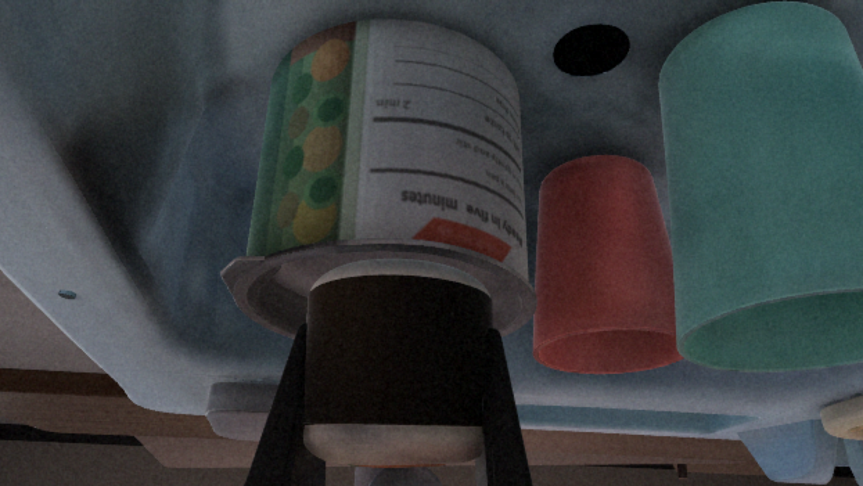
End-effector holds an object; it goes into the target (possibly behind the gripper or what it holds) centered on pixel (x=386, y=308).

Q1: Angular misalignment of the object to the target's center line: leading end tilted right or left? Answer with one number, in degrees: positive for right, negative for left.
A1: -0.9

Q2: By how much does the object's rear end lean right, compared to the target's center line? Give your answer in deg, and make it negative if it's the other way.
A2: +0.9

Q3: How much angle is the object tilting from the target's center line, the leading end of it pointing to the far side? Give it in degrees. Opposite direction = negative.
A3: -8.0

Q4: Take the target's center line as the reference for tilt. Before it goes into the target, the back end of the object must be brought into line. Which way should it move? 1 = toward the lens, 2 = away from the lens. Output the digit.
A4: 1

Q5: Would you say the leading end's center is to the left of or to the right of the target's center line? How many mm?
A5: 2.8 mm right

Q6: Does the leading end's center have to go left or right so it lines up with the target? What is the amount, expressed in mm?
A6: 2.8 mm left

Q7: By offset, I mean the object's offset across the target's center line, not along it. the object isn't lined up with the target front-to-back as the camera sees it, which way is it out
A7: forward, toward the camera
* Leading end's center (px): (401, 277)
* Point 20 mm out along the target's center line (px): (382, 397)
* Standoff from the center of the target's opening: 4.7 mm
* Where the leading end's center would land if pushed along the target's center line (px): (402, 253)
